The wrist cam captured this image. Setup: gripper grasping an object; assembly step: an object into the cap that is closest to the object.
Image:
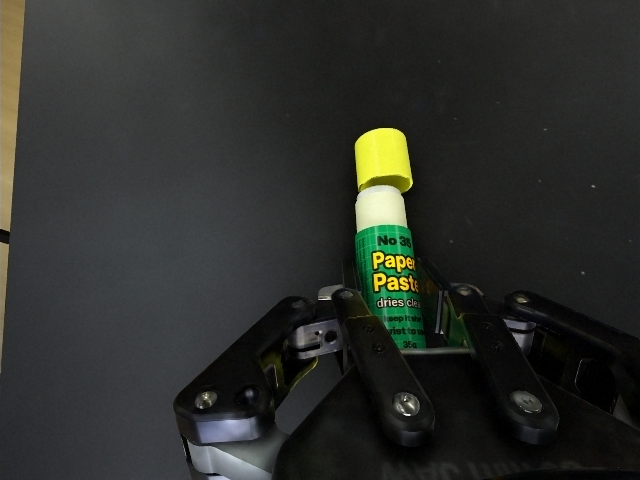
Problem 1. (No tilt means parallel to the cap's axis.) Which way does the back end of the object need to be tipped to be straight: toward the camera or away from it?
The back end needs to be tipped away from the camera.

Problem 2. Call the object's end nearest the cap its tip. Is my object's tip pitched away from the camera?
Yes.

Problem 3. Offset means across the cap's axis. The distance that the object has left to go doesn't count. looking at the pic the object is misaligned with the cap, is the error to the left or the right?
to the left

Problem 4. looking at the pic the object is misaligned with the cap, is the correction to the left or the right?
to the right

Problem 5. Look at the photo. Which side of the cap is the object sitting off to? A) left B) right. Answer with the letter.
A
